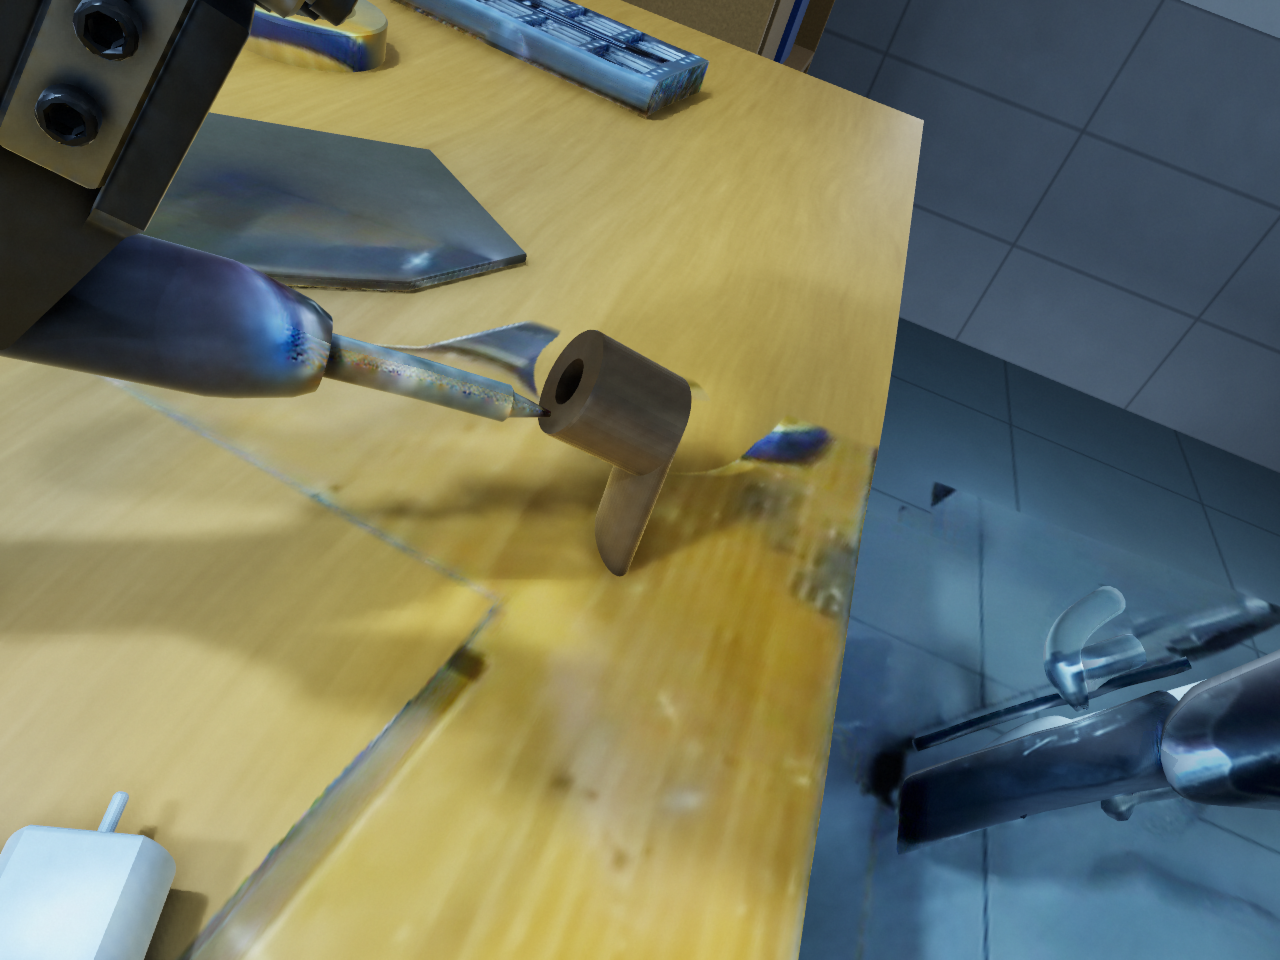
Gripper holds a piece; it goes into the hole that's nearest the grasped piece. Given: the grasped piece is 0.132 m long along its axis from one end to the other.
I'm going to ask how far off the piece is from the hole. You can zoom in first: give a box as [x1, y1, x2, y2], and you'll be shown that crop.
[390, 310, 630, 550]
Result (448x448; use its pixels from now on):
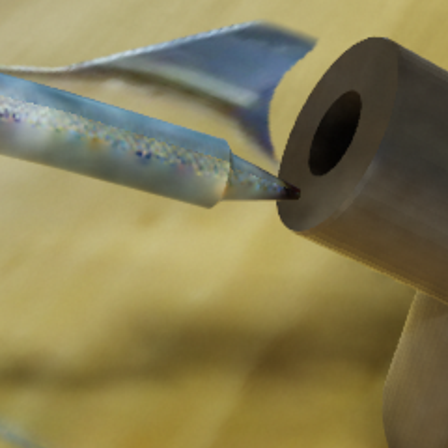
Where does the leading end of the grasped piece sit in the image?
(300, 194)
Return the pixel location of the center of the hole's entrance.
(334, 133)
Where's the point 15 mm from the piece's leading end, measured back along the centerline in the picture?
(154, 161)
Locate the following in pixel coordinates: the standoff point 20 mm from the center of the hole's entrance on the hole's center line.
(159, 44)
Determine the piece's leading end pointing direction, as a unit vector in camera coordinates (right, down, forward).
[0.85, 0.17, 0.50]
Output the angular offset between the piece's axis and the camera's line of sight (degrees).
66
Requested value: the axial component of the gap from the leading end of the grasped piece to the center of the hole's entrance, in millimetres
2.4
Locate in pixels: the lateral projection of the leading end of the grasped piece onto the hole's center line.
(314, 123)
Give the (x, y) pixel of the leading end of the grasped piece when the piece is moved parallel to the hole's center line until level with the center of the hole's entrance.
(321, 204)
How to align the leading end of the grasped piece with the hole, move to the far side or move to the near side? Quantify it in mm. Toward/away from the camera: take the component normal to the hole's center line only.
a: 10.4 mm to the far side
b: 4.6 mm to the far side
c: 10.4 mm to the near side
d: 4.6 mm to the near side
b
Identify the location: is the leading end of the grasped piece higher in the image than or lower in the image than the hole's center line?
Lower
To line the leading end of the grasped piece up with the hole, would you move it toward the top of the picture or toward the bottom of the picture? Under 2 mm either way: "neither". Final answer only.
Up
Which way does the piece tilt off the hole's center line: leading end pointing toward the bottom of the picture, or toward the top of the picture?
Up
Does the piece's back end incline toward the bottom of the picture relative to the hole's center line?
Yes
